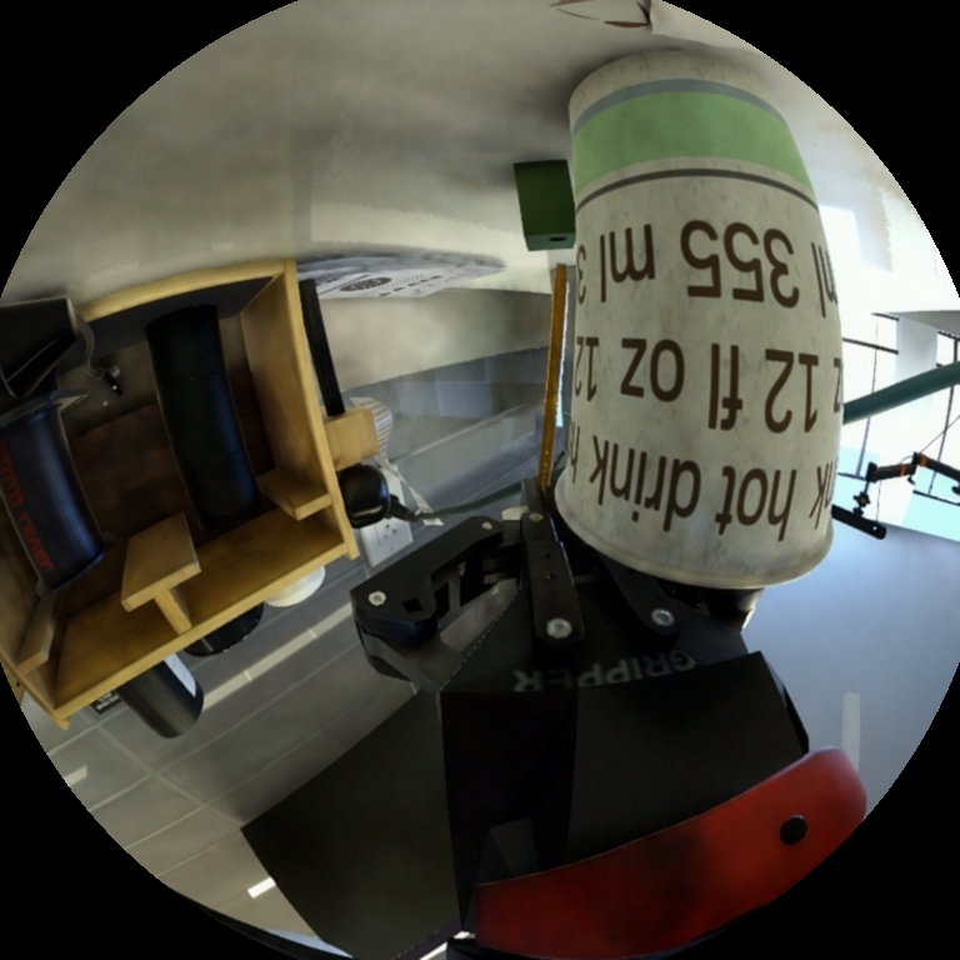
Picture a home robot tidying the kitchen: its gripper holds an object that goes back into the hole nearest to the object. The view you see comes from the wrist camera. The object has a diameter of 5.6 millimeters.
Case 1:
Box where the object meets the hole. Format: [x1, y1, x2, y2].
[500, 210, 630, 340]
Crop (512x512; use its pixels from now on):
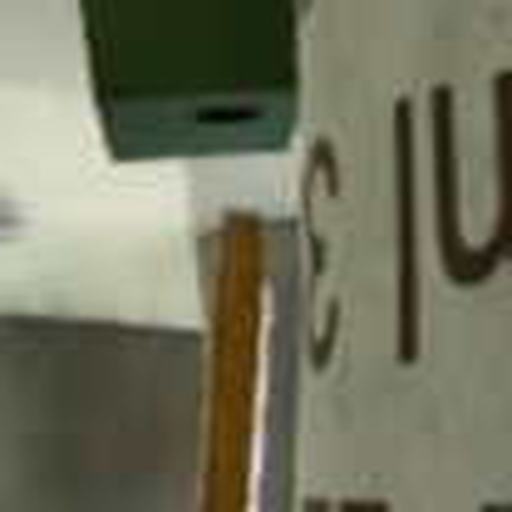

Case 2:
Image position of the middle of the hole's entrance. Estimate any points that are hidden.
(226, 114)

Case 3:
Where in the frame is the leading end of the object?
(243, 210)

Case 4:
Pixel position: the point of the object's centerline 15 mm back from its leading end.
(235, 357)

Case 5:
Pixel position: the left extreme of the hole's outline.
(191, 117)

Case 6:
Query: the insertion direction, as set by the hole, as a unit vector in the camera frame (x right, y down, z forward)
[-0.11, -0.91, -0.40]

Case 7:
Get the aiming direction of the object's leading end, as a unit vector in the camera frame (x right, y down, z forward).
[0.02, -0.88, -0.47]

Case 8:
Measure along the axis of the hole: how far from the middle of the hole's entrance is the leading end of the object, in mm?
10 mm

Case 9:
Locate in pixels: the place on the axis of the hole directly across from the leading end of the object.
(238, 209)

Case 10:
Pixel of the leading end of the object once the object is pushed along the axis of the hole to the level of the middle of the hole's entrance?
(231, 115)

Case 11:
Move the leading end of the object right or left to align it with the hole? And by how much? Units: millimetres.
0 mm

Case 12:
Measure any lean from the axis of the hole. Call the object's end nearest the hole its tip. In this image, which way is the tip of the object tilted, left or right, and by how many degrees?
Right, 9 degrees

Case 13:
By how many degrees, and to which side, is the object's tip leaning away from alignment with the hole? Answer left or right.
9 degrees, right
